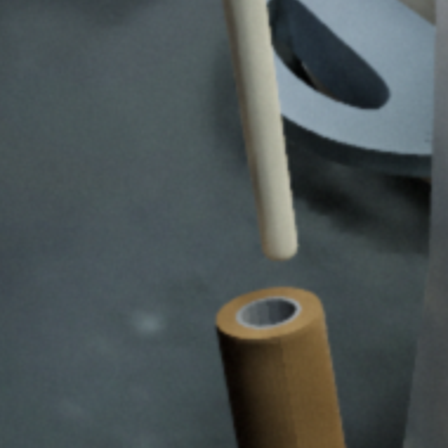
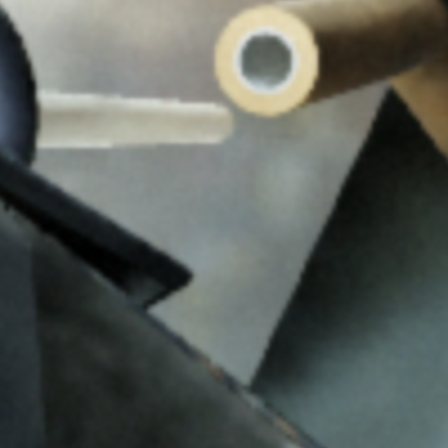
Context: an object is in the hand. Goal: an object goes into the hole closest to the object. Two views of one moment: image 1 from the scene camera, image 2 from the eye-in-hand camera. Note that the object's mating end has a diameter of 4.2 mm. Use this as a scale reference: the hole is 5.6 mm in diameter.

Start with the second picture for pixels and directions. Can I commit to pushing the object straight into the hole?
No. Tilt the object's rear end 6° toward the bottom of the picture and 3° to the far side, pivoting on its leading end. Shift the object 0.47 cm toward the top of the picture and 0.56 cm to the near side. Then slide it straight in.
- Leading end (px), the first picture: (281, 255)
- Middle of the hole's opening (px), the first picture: (268, 312)
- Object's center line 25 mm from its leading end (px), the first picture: (249, 36)
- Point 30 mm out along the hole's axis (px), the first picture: (220, 30)
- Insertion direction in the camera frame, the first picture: [0.16, 0.93, 0.34]
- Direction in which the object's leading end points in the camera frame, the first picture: [0.14, 0.89, 0.43]
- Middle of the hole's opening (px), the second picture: (266, 61)
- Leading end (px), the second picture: (219, 123)
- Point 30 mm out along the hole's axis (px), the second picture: (164, 87)
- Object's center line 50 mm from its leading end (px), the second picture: (32, 119)
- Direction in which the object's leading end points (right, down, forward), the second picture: [0.38, -0.01, 0.93]
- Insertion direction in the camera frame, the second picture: [0.39, -0.12, 0.91]
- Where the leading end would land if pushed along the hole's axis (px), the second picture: (227, 121)
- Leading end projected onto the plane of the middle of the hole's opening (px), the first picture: (284, 278)
